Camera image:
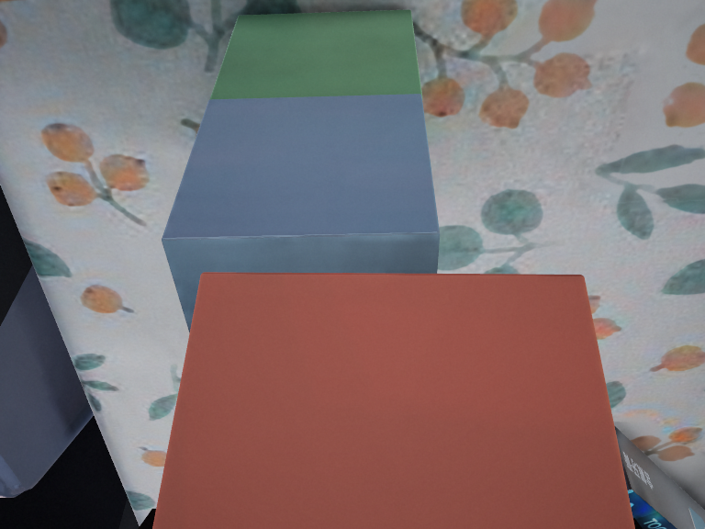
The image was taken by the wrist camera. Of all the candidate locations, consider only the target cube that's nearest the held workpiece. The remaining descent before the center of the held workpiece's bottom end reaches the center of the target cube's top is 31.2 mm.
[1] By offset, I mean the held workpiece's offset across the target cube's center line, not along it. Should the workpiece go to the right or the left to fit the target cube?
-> It should go to the left.
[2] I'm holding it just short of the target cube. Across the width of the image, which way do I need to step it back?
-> To the left.
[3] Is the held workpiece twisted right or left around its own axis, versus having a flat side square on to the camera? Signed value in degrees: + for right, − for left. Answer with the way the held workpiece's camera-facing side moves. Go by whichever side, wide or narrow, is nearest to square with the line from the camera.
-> 0
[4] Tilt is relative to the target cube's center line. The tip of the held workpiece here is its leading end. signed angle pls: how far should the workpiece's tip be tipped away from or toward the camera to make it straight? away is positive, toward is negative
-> +12°
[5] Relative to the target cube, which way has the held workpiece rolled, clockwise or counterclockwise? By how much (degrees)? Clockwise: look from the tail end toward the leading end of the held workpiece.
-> 0 deg
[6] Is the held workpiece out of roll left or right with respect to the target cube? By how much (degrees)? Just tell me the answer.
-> 0 deg
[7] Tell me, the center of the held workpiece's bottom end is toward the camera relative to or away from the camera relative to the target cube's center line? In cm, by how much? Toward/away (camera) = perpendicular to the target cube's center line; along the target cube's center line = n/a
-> toward, 2.6 cm
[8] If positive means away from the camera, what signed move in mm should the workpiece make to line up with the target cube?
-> +26 mm
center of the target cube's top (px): (310, 331)
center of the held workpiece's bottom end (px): (388, 361)
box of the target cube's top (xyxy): [158, 232, 441, 407]
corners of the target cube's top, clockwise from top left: (158, 238), (441, 232), (430, 404), (209, 407)
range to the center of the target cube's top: 19.4 cm
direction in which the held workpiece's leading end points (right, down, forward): [0.03, -0.81, 0.58]
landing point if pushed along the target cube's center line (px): (385, 266)
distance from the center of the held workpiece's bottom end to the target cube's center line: 3.3 cm
